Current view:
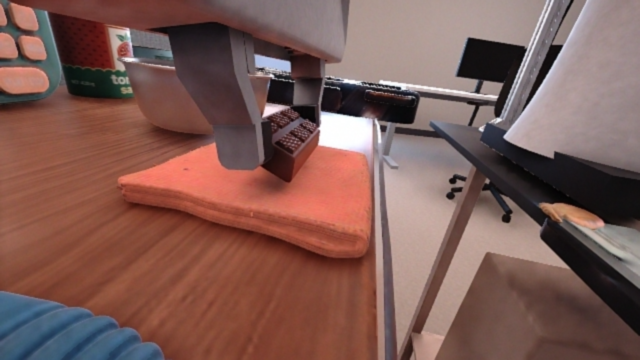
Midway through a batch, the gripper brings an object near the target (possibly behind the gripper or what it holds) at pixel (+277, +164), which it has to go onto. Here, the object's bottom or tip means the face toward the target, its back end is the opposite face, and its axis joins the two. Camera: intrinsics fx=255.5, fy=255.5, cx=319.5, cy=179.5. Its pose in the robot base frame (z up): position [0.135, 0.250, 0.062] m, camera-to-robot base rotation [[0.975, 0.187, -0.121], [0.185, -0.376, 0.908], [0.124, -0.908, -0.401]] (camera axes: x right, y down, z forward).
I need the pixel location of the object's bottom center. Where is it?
(280, 144)
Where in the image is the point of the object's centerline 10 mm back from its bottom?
(288, 129)
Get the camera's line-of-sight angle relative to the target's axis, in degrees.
68.9
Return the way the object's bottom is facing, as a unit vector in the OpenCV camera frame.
[-0.50, 0.76, 0.42]
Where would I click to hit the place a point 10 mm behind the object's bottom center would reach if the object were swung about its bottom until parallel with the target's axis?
(281, 127)
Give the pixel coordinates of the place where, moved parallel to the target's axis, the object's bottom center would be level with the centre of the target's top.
(279, 161)
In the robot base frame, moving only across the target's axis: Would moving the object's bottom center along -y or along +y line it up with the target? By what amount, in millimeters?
5 mm -y
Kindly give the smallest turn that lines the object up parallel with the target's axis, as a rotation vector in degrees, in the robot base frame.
[0, -23, 0]
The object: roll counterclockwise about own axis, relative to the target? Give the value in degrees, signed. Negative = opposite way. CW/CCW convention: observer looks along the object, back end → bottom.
+0.2
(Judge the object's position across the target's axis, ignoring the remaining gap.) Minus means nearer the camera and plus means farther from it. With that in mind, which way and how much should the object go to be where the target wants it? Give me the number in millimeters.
-4 mm
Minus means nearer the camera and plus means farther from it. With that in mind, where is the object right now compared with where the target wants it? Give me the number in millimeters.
+4 mm
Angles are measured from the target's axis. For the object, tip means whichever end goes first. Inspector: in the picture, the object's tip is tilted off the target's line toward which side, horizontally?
Left
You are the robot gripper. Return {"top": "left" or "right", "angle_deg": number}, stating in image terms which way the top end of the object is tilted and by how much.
{"top": "right", "angle_deg": 21.9}
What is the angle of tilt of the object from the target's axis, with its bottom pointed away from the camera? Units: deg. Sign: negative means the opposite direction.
+7.8
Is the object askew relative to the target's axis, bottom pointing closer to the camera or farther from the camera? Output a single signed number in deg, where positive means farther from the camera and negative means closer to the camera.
+7.8
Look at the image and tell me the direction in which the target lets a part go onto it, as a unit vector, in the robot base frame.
[0.00, 0.00, -1.00]
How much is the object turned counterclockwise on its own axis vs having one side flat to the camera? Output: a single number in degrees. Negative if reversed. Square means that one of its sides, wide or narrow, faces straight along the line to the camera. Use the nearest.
-9.4
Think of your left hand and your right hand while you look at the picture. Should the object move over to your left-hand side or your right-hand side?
It should move over to the left-hand side.
